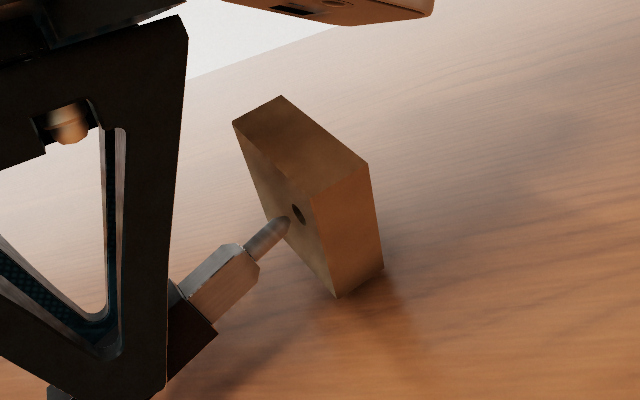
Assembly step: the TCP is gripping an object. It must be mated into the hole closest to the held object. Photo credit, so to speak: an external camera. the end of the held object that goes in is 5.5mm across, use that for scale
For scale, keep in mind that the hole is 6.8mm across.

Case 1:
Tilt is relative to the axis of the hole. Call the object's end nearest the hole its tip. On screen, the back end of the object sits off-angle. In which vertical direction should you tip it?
Up
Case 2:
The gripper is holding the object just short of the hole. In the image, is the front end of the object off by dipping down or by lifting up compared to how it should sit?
up
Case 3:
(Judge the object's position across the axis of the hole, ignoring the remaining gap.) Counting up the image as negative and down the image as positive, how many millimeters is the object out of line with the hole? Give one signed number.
-1 mm
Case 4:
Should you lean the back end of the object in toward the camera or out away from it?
toward
